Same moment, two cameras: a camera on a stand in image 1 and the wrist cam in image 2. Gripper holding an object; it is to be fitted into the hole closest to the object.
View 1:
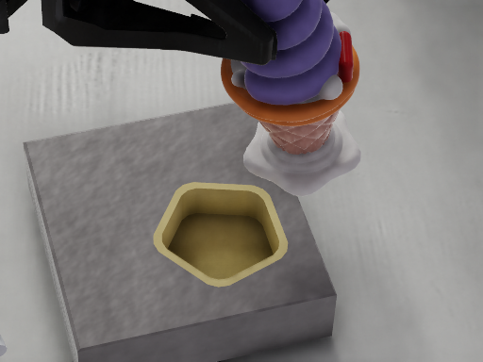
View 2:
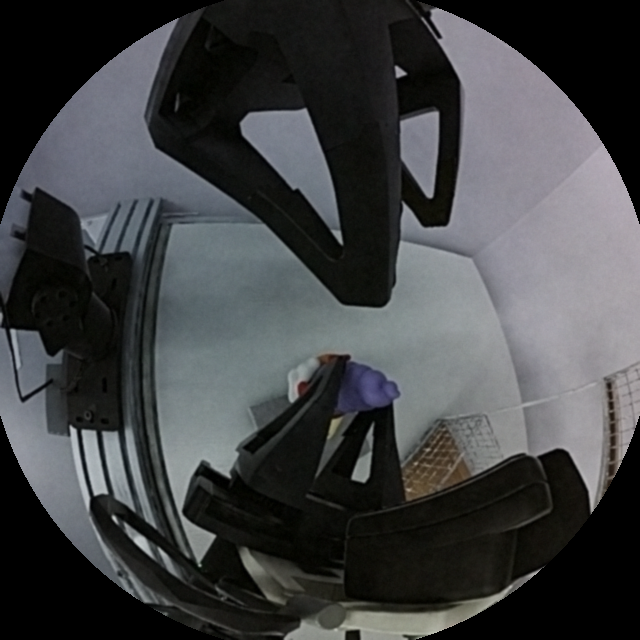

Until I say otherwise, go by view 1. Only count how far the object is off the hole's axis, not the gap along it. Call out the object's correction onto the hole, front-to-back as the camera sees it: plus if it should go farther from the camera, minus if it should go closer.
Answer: -17 mm
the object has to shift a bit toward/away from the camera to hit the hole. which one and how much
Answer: toward, 17 mm
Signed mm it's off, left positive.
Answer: -28 mm
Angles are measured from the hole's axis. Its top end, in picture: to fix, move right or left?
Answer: right
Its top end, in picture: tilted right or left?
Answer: left
